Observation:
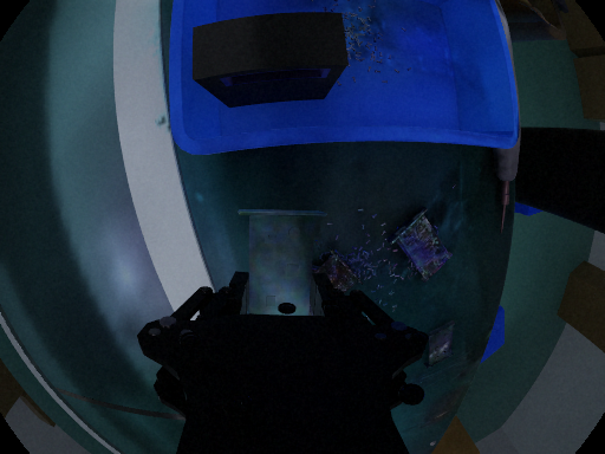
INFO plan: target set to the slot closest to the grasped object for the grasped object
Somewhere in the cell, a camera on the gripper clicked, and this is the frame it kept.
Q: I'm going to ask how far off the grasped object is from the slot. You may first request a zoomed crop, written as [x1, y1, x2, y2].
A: [130, 10, 470, 350]
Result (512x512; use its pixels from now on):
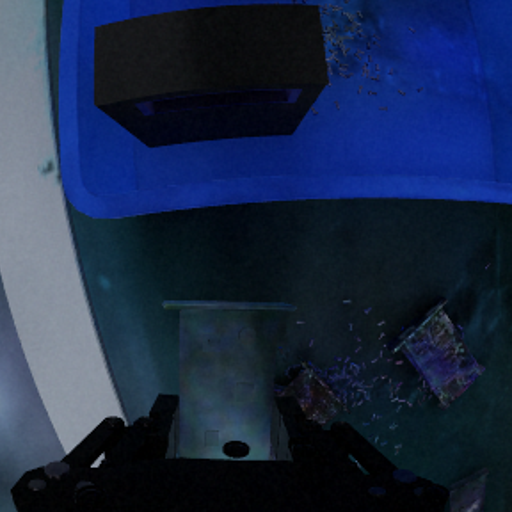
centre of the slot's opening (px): (218, 99)
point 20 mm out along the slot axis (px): (222, 155)

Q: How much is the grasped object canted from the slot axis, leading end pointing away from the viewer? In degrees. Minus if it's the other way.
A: 7

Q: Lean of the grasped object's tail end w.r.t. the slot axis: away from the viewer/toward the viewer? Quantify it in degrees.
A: toward, 7 deg
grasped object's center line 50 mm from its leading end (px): (225, 437)

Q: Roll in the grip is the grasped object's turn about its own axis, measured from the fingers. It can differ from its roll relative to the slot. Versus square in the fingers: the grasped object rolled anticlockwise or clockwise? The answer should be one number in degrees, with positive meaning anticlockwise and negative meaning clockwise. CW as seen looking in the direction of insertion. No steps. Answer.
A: -12

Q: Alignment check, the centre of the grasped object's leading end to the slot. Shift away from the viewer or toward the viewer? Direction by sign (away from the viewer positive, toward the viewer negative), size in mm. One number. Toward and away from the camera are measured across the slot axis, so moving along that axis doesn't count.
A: -1

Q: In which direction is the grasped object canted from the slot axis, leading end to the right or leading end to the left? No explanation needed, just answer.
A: right

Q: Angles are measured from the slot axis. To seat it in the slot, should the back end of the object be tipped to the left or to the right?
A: right

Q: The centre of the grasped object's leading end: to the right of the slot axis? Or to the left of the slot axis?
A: left

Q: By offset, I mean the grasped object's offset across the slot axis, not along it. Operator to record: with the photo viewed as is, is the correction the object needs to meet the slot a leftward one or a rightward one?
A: Rightward
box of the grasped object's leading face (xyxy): [162, 300, 296, 306]

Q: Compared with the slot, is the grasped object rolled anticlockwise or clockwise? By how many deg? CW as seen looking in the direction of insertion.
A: clockwise, 14 deg

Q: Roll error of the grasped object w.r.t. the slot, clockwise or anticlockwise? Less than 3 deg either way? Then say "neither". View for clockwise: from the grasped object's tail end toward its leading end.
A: clockwise
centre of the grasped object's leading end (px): (229, 303)
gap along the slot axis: 70 mm
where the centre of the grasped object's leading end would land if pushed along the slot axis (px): (213, 100)
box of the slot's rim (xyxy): [143, 89, 292, 113]
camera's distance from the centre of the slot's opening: 12.9 cm
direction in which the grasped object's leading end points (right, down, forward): [0.05, -0.99, -0.16]
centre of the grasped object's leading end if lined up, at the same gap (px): (235, 302)
